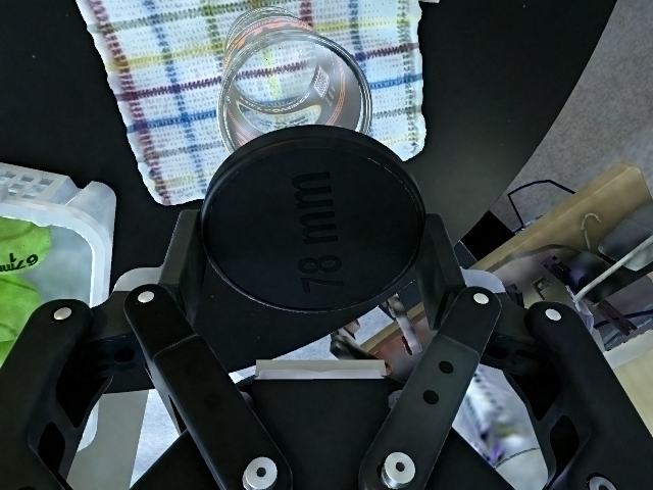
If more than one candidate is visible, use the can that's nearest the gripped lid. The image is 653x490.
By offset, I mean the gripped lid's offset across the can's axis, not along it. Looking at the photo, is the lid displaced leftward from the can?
Yes
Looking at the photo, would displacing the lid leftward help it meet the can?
No
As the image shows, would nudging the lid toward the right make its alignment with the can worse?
No
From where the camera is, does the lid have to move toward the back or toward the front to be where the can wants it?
front
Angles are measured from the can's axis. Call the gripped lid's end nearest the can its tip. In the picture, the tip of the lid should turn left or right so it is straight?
left
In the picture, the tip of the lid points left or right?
right
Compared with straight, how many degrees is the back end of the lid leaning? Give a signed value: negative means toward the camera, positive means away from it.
+7°
